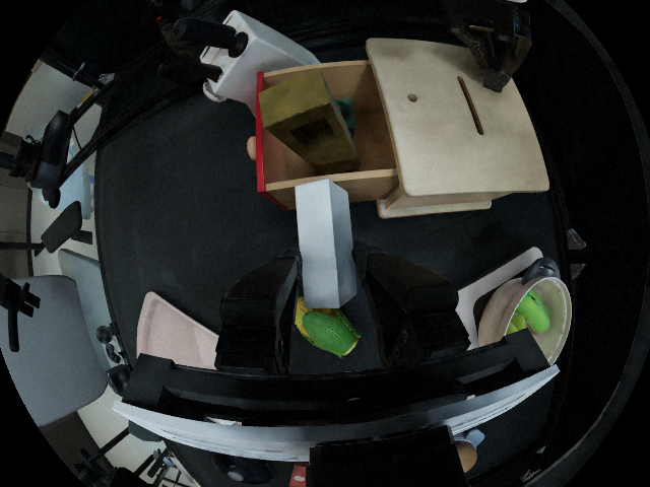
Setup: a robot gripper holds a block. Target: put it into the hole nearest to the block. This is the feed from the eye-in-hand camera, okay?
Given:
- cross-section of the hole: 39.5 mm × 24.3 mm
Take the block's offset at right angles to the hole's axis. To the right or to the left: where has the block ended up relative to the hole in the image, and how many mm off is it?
To the left, 3.3 mm
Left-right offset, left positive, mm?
3.3 mm
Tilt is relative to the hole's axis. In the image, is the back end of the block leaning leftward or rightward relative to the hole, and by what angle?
Leftward, 8°
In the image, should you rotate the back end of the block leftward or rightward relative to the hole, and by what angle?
Rightward, 8°
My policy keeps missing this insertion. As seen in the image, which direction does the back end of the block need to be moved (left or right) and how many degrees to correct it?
Right, 8 degrees
